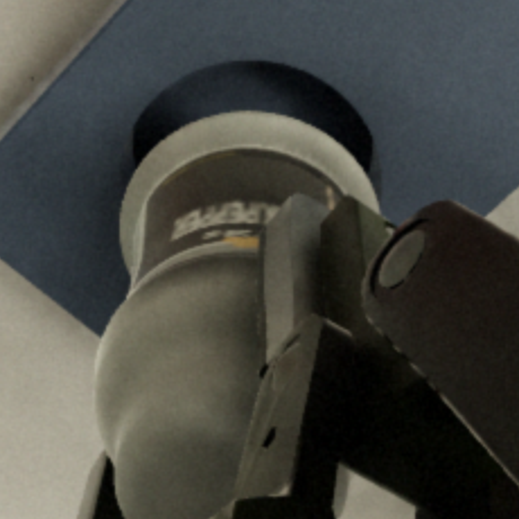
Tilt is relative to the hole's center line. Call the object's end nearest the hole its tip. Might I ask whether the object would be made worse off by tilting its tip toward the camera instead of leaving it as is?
Yes
